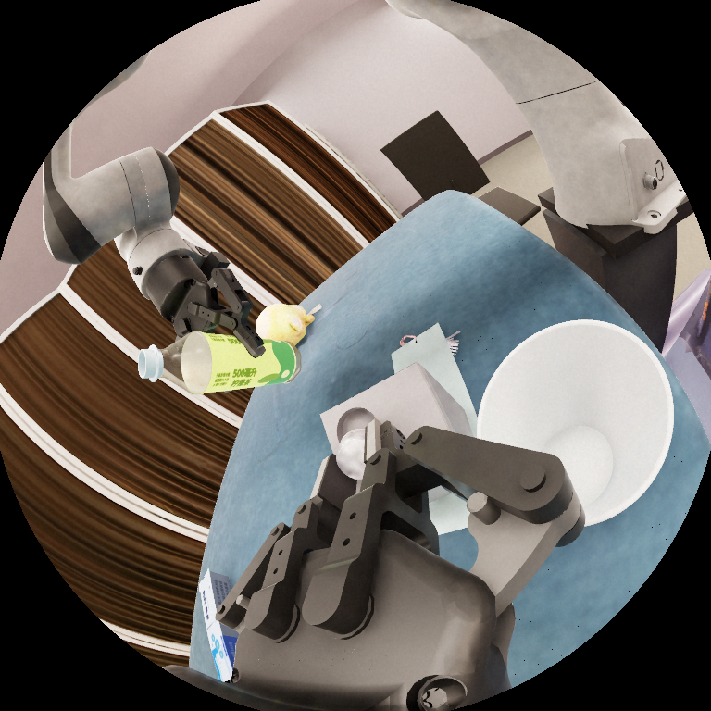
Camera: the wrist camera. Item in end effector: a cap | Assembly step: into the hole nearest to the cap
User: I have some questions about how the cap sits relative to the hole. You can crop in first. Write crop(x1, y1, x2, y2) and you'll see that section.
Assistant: crop(310, 380, 440, 510)
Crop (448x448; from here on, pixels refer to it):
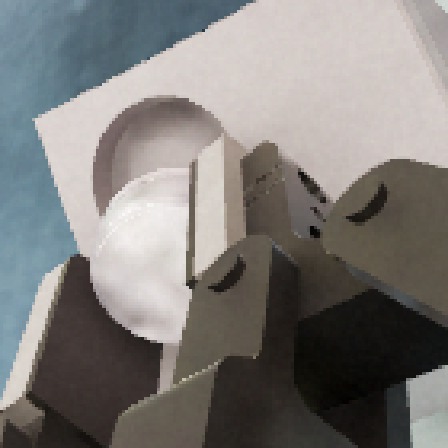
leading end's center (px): (183, 242)
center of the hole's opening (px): (162, 177)
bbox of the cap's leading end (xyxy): [100, 167, 267, 311]
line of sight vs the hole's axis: 28°
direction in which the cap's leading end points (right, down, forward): [0.14, -0.11, 0.98]
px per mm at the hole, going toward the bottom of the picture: 5.4
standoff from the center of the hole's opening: 10 mm
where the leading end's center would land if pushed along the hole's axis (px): (209, 238)
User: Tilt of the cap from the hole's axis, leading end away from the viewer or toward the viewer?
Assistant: away
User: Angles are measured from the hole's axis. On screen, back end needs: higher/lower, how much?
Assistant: Higher, 24°
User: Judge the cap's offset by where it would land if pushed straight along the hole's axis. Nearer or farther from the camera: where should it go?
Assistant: farther
